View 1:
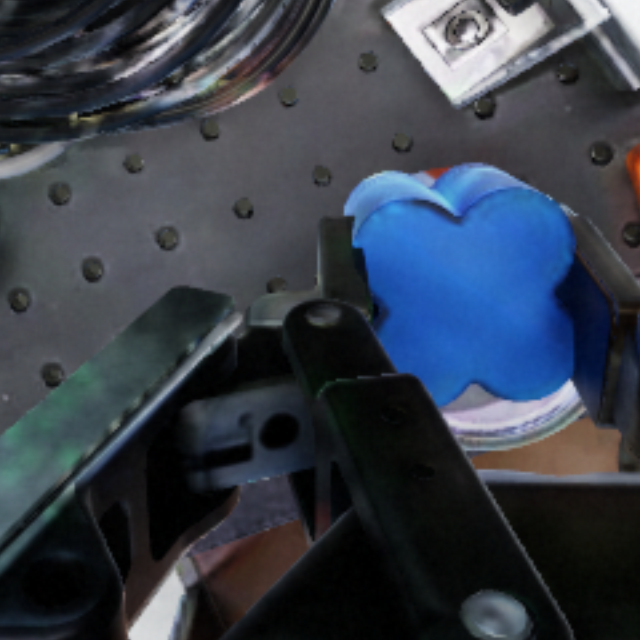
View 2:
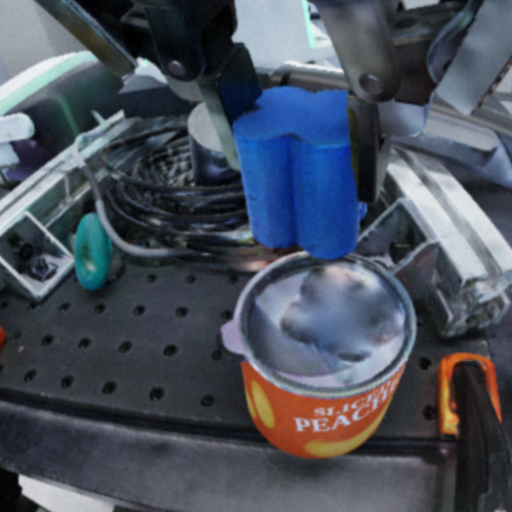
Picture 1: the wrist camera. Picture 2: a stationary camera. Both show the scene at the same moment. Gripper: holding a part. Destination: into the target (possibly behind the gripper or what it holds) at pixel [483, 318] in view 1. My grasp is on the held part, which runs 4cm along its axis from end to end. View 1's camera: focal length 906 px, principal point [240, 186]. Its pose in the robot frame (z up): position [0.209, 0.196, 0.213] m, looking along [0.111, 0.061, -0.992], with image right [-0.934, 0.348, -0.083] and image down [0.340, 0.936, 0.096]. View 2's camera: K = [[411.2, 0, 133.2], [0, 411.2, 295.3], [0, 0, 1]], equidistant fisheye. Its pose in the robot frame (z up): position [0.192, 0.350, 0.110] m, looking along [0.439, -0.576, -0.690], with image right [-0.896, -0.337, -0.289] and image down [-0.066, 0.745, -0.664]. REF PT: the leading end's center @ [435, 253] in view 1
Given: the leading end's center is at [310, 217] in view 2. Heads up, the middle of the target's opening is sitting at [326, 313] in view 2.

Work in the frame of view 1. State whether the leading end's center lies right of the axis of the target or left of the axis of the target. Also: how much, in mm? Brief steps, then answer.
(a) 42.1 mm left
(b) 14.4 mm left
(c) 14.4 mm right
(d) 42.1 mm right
Leading end at [435, 253], target at [483, 318]
Gap along the axis ≈ 22.6 mm
Pushed straight in, it lands at [422, 237]
Its miss has a component of 62.2 px left
Scale that way ≈ 4.31 px/mm
Offset = 62.2 / 4.31 = 14.4 mm
Answer: b

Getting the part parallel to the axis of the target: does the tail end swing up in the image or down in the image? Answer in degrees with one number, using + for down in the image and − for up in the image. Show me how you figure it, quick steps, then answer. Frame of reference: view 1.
Leading end at [435, 253]
30 mm back along its center line: [457, 288]
If it were straight, that would be at [457, 282]
The difference has a component of 5.7 px down in the image
At about 5.54 px/mm, that's 5.7 / 5.54 = 1.0 mm
Its tail end leans asin(1.0 / 30) = 2° that way, so its leading end points up in the image
Answer: -2

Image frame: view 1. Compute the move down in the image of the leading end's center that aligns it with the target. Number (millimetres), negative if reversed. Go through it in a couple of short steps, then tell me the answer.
Leading end at [435, 253], target at [483, 318]
Gap along the axis ≈ 22.6 mm
Pushed straight in, it lands at [422, 237]
Its miss has a component of 79.7 px up in the image
Scale that way ≈ 4.18 px/mm
Offset = 79.7 / 4.18 = 19.1 mm
Answer: 19.1
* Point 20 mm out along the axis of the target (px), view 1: [500, 340]
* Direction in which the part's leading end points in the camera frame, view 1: [0.08, -0.13, 0.99]
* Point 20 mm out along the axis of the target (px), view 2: [329, 271]
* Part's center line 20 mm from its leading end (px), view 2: [308, 168]
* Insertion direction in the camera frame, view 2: [0.29, 0.66, 0.69]
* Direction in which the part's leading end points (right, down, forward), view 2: [0.31, 0.64, 0.70]
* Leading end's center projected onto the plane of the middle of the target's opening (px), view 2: [310, 264]

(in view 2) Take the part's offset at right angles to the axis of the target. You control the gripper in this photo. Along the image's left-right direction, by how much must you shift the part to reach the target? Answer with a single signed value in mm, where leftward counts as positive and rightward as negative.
-6.6 mm

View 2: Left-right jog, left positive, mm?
-6.6 mm

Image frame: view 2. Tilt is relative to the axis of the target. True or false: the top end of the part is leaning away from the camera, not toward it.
False
